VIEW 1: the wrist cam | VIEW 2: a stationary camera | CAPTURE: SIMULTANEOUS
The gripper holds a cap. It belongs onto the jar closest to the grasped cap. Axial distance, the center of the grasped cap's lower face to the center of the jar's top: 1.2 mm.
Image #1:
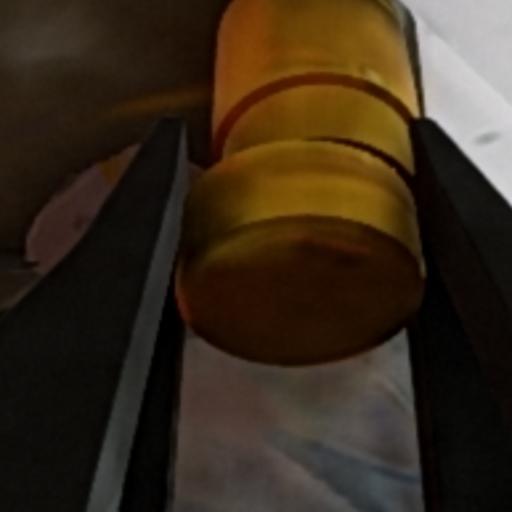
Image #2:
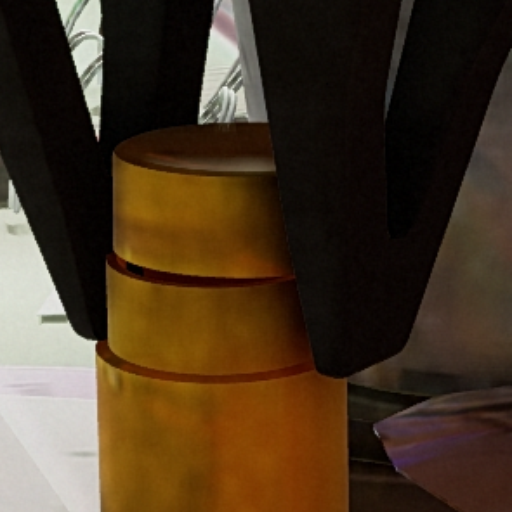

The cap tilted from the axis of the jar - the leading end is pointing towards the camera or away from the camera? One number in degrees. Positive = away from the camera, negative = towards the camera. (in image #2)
-3
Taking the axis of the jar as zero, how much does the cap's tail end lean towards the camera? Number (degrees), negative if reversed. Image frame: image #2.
-3
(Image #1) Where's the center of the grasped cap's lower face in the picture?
(297, 226)
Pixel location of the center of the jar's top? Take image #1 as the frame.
(321, 215)
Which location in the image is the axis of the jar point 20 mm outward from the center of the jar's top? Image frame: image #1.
(329, 347)
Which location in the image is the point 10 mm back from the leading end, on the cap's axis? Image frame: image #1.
(300, 292)
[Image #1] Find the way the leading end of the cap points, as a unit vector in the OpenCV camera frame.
[-0.02, -0.71, 0.70]
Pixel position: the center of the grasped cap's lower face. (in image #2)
(244, 246)
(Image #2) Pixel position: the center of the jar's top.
(218, 255)
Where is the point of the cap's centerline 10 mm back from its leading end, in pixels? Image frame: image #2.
(244, 156)
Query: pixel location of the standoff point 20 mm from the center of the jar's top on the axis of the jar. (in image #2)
(214, 77)
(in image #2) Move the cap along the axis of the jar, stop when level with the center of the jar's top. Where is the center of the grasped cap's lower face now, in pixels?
(244, 257)
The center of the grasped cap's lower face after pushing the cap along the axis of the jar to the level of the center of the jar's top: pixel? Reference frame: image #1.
(297, 219)
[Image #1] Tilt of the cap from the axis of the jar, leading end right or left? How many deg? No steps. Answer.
1° left
